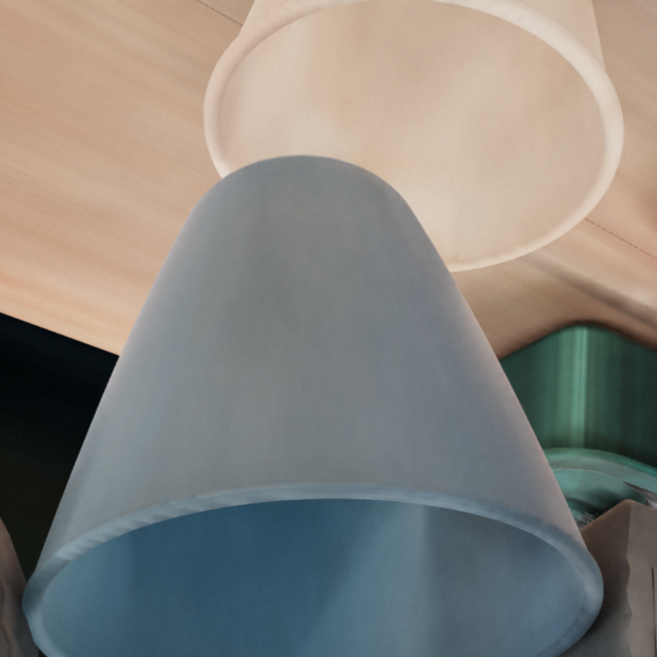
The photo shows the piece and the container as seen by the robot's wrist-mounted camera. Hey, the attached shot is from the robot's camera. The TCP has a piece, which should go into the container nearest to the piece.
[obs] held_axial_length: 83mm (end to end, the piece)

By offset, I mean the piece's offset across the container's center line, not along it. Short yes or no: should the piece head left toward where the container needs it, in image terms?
No

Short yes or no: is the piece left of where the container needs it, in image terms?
Yes

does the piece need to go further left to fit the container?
no

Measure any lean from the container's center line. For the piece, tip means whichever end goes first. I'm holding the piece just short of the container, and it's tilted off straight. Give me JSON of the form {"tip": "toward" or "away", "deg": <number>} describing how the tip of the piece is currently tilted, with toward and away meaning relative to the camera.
{"tip": "away", "deg": 15.2}

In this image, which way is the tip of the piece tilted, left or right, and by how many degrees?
Left, 10.1 degrees

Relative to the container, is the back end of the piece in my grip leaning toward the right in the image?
Yes
